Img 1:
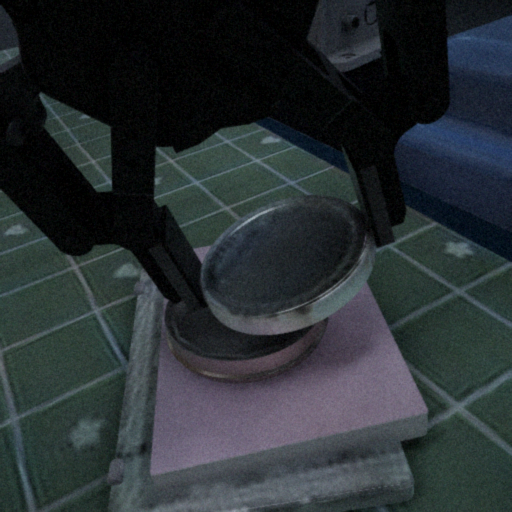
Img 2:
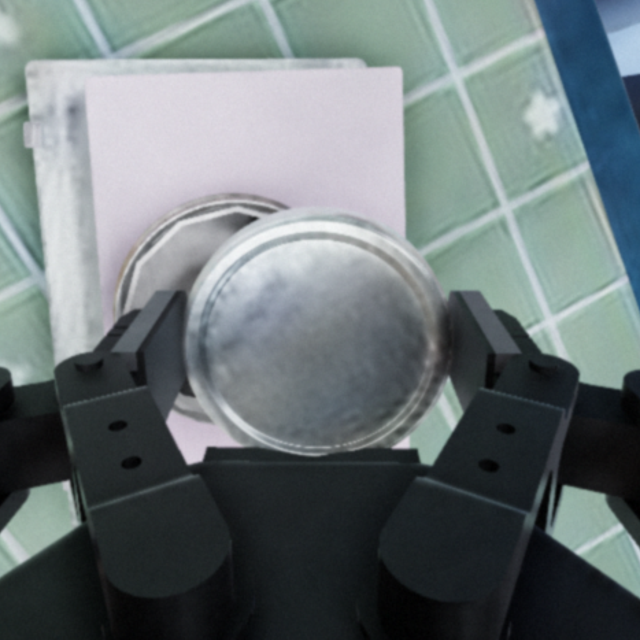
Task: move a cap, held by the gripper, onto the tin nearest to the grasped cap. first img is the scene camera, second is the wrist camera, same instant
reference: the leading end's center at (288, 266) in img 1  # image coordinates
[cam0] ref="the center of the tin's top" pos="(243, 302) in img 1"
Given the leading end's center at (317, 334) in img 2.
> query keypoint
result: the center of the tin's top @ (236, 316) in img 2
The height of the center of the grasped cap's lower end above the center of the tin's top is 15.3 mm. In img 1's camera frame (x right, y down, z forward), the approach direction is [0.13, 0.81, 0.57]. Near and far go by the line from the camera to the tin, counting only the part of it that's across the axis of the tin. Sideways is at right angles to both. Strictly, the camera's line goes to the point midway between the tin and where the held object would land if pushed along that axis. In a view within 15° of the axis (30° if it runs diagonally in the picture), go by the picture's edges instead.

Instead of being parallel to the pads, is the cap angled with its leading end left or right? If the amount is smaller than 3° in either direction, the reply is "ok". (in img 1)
ok

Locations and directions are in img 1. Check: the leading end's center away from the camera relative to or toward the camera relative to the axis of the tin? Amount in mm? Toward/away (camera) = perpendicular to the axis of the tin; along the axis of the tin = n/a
Toward, 2 mm

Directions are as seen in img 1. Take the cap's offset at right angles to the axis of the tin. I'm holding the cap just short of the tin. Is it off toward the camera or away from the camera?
It's off toward the camera.

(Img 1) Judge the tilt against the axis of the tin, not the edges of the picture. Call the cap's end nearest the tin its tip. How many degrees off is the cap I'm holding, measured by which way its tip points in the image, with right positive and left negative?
13°

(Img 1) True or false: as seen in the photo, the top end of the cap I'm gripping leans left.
True

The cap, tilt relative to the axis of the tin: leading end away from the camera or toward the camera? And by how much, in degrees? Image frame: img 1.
Away, 3°

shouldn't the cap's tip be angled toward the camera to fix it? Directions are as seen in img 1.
yes
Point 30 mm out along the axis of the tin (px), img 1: (231, 239)
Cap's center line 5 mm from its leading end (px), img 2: (316, 342)
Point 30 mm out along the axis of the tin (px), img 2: (248, 353)
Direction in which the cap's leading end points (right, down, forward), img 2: [0.02, -0.23, 0.97]
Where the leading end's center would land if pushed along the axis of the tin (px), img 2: (305, 317)
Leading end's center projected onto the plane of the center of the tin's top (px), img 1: (291, 297)
